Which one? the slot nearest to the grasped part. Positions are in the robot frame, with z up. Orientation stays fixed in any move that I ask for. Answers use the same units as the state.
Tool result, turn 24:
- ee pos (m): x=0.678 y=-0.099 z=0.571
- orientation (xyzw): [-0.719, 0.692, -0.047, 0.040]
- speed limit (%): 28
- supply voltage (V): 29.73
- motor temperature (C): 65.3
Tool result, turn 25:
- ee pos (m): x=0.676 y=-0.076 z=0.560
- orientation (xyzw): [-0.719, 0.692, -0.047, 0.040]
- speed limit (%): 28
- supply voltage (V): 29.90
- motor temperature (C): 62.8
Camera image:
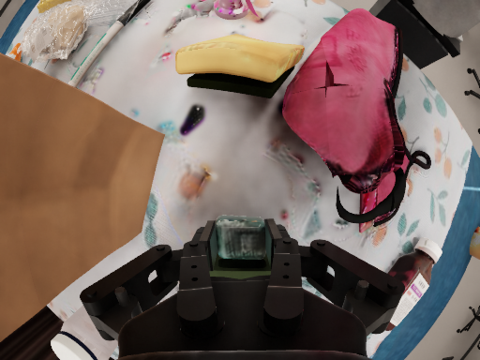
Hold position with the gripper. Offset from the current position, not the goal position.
x=0.000 y=0.000 z=0.000
